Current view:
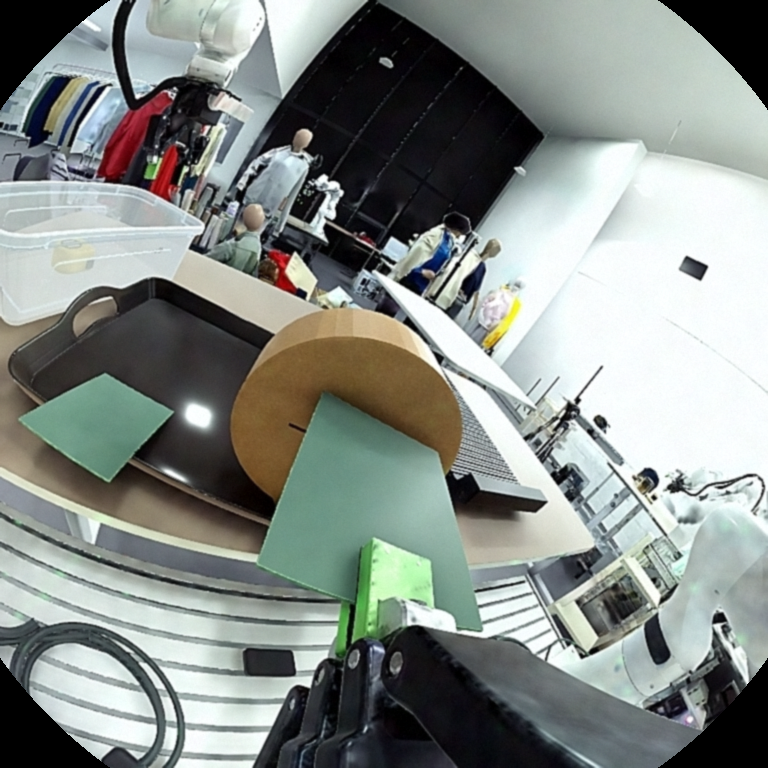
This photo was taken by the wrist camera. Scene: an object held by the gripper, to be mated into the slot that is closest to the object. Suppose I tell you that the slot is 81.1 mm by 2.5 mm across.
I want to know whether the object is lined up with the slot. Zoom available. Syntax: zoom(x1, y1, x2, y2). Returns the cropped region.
zoom(230, 300, 570, 640)
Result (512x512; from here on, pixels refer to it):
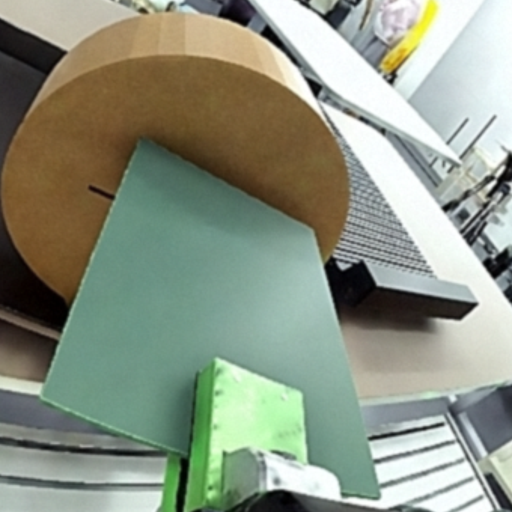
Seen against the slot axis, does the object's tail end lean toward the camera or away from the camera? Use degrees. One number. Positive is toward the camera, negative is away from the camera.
9
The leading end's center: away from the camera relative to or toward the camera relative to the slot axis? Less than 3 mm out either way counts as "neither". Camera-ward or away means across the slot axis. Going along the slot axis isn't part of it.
Toward
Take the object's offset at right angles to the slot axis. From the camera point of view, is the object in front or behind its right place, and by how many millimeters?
In front, 23 mm
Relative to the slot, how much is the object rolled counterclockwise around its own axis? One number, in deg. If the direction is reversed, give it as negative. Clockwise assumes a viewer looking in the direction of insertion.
0
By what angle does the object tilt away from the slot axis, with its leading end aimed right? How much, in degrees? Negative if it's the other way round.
4
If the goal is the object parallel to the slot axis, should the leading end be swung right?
No
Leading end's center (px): (230, 186)
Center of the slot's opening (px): (175, 224)
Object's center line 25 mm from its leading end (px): (230, 220)
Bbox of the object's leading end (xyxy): [139, 135, 312, 231]
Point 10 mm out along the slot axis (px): (175, 240)
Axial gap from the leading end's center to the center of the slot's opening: 6 mm
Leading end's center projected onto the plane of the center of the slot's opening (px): (229, 178)
